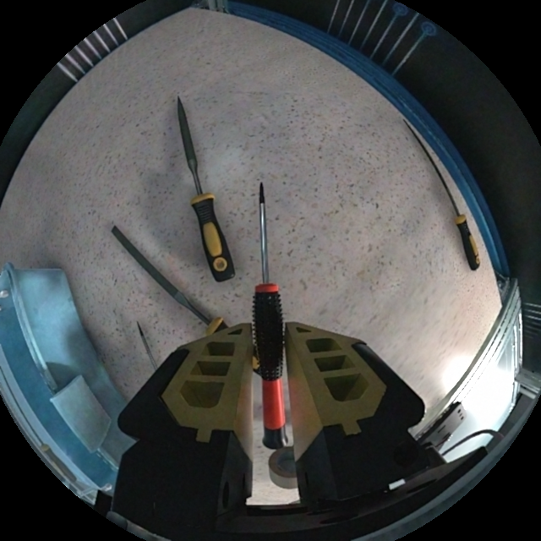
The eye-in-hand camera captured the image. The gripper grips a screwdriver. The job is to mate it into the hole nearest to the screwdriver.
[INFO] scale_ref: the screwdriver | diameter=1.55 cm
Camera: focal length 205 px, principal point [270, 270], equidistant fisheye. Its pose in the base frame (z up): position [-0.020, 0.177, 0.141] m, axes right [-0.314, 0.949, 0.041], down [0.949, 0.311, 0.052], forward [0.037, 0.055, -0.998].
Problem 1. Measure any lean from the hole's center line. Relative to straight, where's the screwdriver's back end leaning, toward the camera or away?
It's leaning away from the camera.

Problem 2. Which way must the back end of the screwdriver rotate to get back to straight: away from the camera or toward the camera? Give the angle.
Toward the camera, 4°

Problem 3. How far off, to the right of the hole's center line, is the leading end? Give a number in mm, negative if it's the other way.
-9.7

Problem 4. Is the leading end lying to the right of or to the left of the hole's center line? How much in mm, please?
9.7 mm left

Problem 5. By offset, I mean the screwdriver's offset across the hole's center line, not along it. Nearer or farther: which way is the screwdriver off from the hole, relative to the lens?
Nearer

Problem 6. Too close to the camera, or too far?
Too close.

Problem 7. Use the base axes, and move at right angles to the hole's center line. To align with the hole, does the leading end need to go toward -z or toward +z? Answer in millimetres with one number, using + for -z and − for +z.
5.4

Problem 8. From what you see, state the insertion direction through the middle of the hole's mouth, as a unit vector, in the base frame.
[0.93, 0.36, 0.00]

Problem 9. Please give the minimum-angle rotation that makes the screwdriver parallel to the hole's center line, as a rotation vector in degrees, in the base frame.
[-2, 4, 0]

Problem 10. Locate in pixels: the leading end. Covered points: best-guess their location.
[275, 442]

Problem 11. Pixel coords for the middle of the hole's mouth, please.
[290, 461]

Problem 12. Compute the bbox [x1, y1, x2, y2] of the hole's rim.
[277, 451, 304, 471]

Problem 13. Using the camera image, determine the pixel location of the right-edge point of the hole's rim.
[304, 460]

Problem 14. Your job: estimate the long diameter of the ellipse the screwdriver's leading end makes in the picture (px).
26

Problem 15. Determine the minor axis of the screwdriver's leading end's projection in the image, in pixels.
17

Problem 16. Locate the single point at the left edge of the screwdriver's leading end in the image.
[262, 442]

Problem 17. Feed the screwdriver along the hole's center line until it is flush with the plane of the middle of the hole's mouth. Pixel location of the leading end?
[276, 468]

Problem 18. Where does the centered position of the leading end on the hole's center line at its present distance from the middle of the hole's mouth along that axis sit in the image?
[291, 434]
